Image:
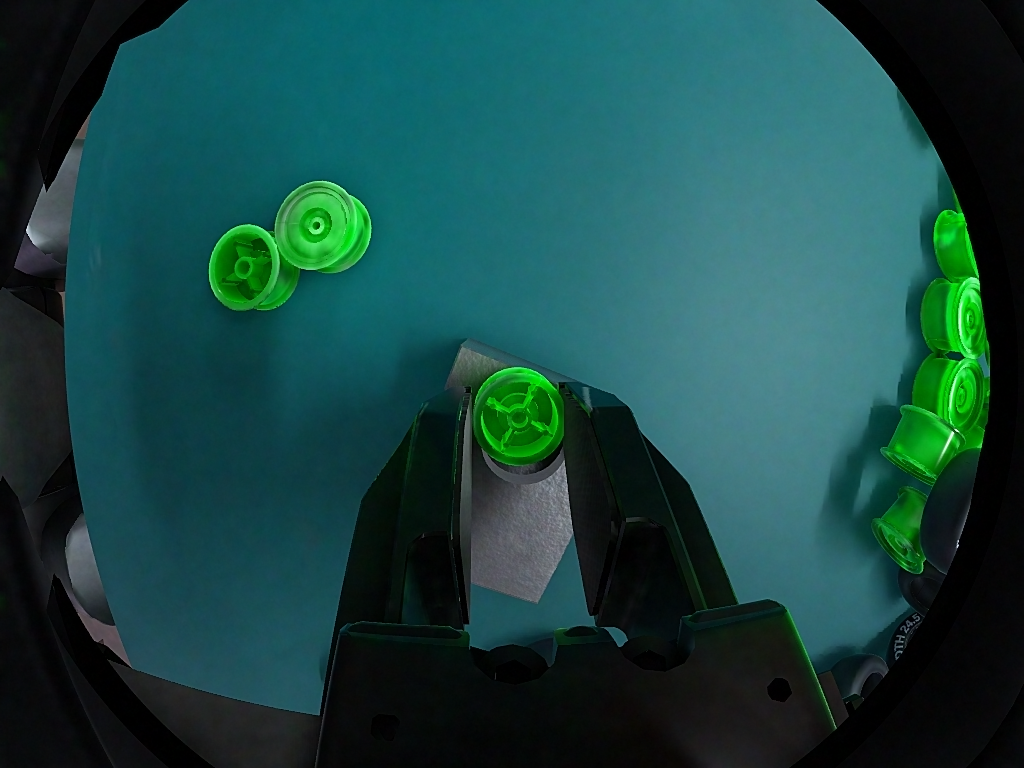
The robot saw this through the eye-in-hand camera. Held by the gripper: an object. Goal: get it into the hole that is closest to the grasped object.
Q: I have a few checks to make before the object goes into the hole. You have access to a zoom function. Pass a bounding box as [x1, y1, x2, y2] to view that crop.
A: [400, 280, 680, 560]
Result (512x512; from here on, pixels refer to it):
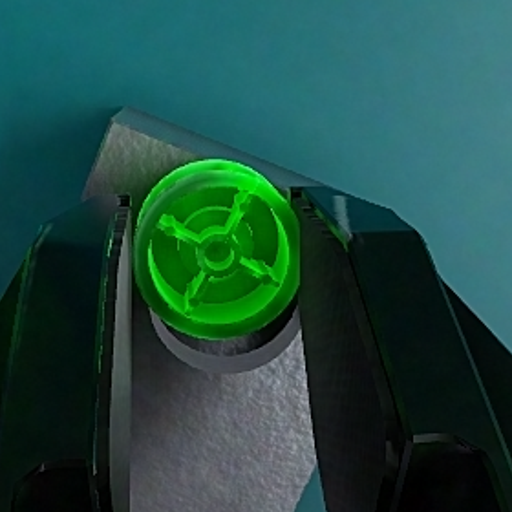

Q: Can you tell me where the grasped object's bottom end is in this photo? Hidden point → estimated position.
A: (213, 237)

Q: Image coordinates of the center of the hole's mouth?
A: (228, 300)

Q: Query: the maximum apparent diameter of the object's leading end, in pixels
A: 156

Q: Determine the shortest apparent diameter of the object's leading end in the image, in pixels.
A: 151

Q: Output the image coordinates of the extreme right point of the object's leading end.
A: (291, 236)

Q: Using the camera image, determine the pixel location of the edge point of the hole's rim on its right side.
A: (307, 299)

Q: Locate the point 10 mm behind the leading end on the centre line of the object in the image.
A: (218, 252)

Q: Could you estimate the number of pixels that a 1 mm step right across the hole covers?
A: 7.3

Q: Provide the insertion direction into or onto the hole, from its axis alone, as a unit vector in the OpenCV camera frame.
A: [-0.02, -0.15, 0.99]

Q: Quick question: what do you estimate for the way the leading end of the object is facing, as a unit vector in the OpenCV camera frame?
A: [-0.04, -0.14, 0.99]

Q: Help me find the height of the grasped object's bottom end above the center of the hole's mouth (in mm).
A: 3.4

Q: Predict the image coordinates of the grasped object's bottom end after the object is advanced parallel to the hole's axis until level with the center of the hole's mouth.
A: (213, 231)

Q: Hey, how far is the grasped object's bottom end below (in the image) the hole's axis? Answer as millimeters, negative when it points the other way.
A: -9.5

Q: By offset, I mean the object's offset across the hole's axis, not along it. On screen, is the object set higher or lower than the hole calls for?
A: higher

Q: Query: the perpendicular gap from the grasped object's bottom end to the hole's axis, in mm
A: 9.8
